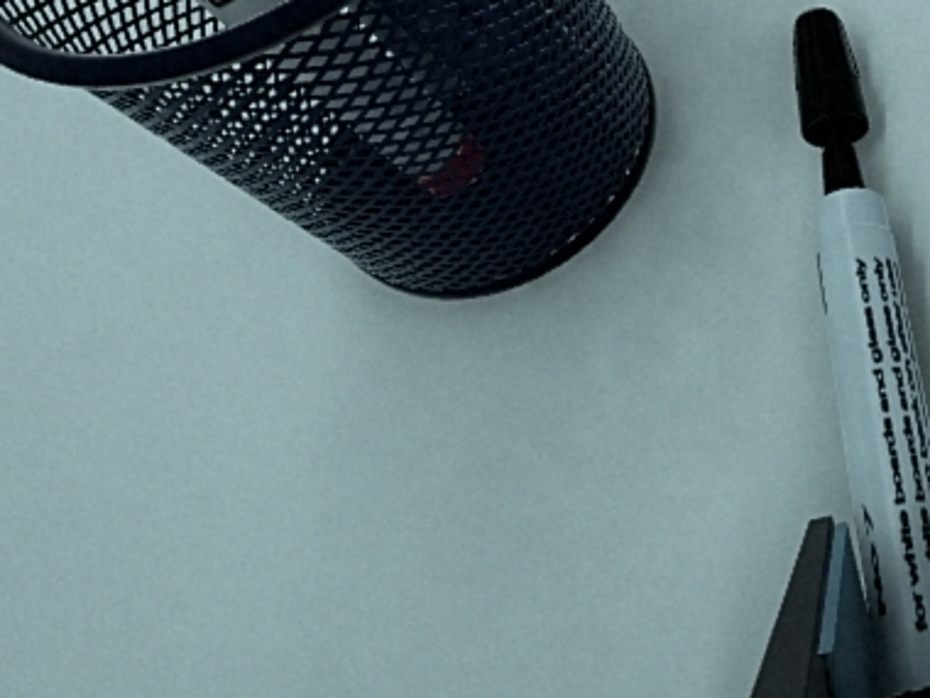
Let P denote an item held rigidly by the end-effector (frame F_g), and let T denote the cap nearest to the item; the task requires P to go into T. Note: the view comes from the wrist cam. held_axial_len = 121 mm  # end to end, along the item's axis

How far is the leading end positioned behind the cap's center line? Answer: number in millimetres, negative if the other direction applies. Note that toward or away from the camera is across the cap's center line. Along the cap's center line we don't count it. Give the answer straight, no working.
-1.6
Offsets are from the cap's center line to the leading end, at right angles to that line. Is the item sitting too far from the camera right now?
No
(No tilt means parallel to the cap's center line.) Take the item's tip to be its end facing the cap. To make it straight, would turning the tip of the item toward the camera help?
Yes
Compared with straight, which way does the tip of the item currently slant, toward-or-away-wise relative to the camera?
Away from the camera
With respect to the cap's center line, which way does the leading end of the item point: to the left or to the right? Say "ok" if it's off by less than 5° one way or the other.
ok
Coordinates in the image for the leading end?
(834, 130)
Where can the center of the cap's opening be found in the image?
(836, 130)
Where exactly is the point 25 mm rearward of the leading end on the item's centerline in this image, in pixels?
(851, 227)
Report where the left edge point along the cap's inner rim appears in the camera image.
(807, 136)
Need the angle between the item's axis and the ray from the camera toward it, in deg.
56.5
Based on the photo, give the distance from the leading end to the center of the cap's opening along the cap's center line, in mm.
0.9
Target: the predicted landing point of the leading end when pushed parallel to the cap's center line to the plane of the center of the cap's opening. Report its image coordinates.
(834, 127)
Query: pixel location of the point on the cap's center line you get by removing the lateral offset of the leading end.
(837, 134)
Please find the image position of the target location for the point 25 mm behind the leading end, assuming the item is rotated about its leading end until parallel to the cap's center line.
(852, 228)
